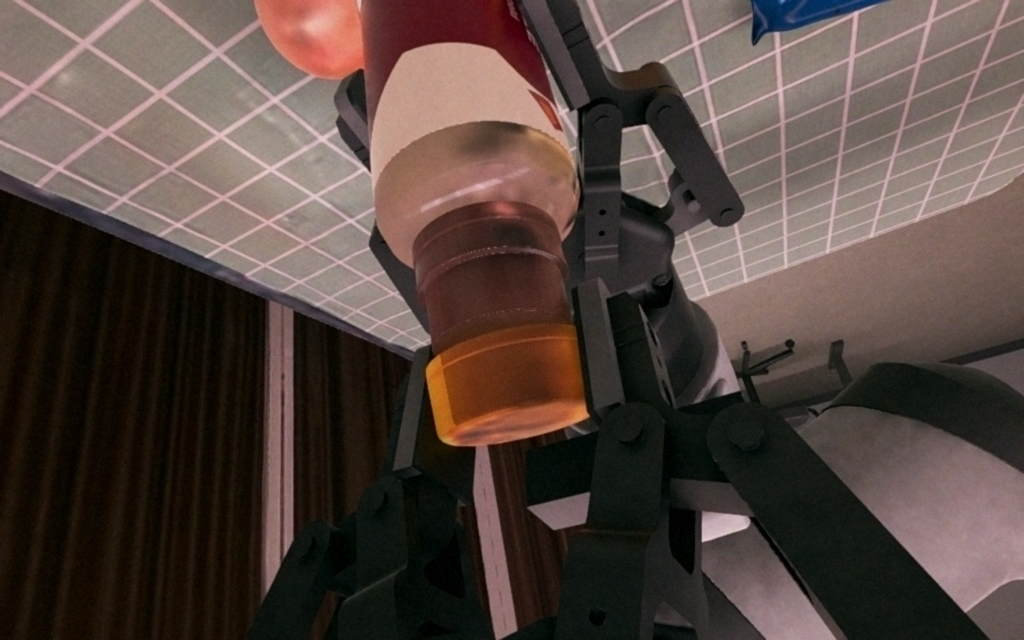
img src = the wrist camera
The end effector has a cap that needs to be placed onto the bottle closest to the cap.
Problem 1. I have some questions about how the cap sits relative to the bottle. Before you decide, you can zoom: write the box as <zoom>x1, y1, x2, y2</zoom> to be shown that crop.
<zoom>360, 260, 620, 520</zoom>
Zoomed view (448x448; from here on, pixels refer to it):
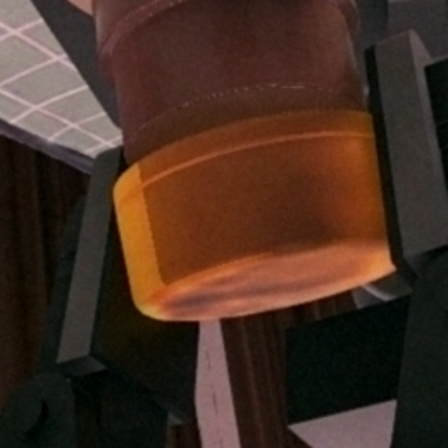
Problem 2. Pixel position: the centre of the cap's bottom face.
x=256, y=168
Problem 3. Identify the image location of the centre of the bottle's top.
x=248, y=143
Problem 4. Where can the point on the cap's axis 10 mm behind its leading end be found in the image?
x=272, y=237
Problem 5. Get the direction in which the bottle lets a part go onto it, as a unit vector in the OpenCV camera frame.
[-0.18, -0.89, 0.42]
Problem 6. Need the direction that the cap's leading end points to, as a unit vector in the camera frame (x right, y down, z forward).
[-0.21, -0.91, 0.36]
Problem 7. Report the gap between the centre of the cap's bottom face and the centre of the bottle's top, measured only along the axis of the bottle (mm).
3.8
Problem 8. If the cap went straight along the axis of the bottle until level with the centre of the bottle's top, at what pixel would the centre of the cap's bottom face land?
x=251, y=142
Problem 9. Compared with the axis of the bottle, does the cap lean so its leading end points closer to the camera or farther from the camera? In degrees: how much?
4° closer
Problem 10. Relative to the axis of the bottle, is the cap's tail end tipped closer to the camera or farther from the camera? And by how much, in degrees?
4° farther
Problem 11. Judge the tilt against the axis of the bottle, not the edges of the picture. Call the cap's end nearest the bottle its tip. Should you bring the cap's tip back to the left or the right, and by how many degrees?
The right, 2°
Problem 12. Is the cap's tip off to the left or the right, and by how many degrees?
The left, 2°
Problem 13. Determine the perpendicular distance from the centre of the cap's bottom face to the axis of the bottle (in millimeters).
0.5
